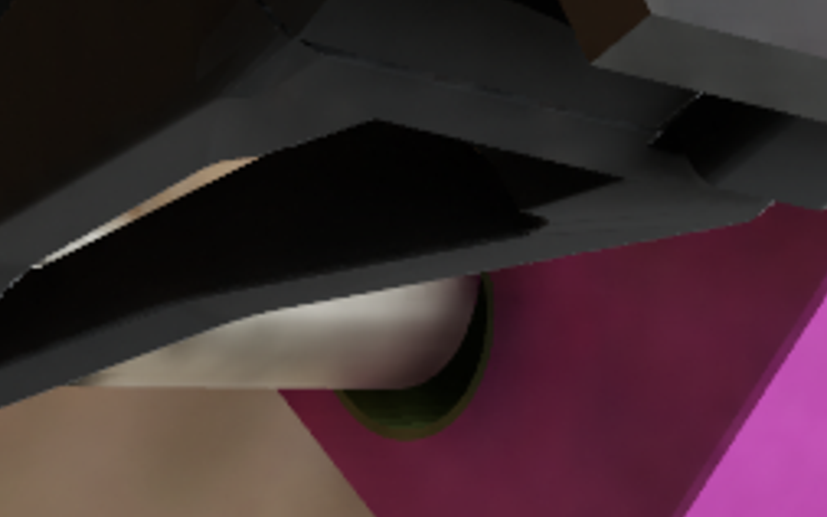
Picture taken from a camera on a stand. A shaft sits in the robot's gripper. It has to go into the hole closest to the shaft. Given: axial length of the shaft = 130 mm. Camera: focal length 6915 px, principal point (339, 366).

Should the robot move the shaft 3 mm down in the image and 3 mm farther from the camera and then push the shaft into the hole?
No. Tilt the shaft's back end 3° down in the image, pivoting on its leading end. Then make that move, and guide it straight in.
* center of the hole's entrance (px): (401, 309)
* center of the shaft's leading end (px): (411, 270)
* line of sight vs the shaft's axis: 48°
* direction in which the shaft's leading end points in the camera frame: [0.75, 0.01, 0.66]
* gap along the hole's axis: 1 mm
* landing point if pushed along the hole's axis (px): (424, 270)
